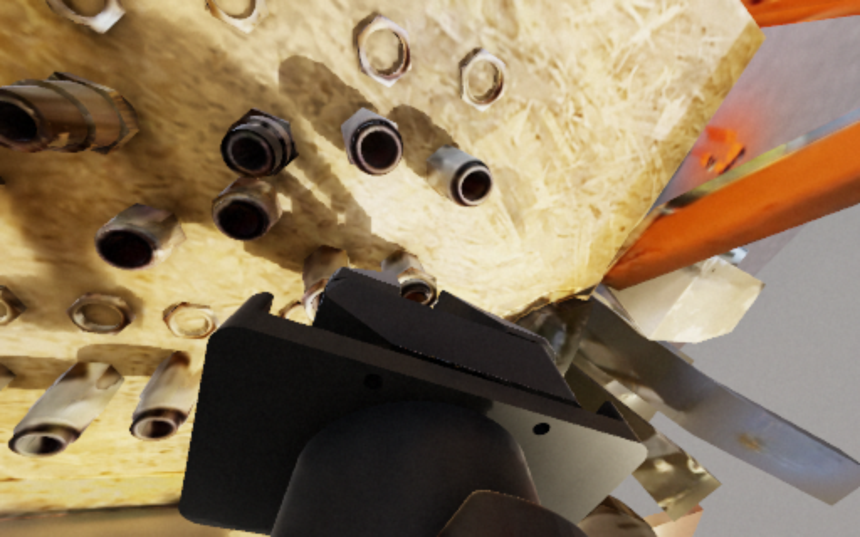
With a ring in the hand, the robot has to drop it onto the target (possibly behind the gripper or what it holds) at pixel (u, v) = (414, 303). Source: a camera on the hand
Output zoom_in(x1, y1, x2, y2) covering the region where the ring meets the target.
zoom_in(340, 180, 510, 350)
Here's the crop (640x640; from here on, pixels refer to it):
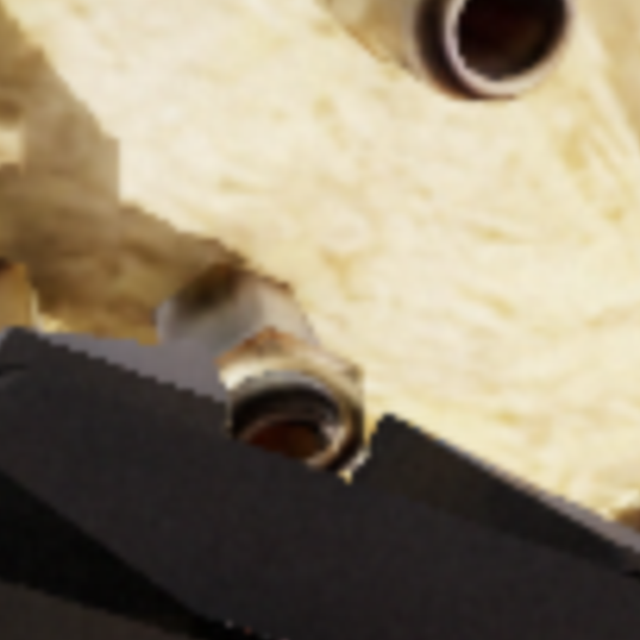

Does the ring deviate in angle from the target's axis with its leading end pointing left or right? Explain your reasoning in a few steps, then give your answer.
Leading end at (279, 412)
10 mm back along its center line: (277, 450)
If it were straight, that would be at (296, 450)
The difference has a component of 17.3 px left
At about 7.12 px/mm, that's 17.3 / 7.12 = 2.4 mm
Its tail end leans asin(2.4 / 10) = 14° that way, so its leading end points right
Final answer: right

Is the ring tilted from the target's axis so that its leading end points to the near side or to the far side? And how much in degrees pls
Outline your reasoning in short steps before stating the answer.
Leading end at (279, 412)
10 mm back along its center line: (277, 450)
If it were straight, that would be at (296, 450)
The difference has a component of 6.0 px to the near side
At about 5.61 px/mm, that's 6.0 / 5.61 = 1.1 mm
Its tail end leans asin(1.1 / 10) = 6° that way, so its leading end points to the far side
Final answer: 6 degrees to the far side

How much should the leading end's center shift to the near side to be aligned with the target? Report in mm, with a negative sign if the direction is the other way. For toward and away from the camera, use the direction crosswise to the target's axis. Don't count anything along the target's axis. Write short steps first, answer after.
Leading end at (279, 412), target at (279, 463)
Gap along the axis ≈ 3.8 mm
Pushed straight on, it lands at (273, 398)
Its miss has a component of 61.5 px to the near side
Scale that way ≈ 5.2 px/mm
Offset = 61.5 / 5.2 = 11.8 mm
Final answer: -11.8

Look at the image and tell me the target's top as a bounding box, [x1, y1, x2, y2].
[213, 406, 344, 517]

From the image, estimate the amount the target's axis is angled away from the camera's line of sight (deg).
38

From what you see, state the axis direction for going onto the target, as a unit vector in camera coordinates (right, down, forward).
[-0.28, -0.48, 0.83]

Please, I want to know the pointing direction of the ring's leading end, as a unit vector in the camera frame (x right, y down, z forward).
[-0.01, -0.47, 0.88]

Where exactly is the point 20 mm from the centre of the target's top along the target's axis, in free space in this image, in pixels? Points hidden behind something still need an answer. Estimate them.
(312, 544)
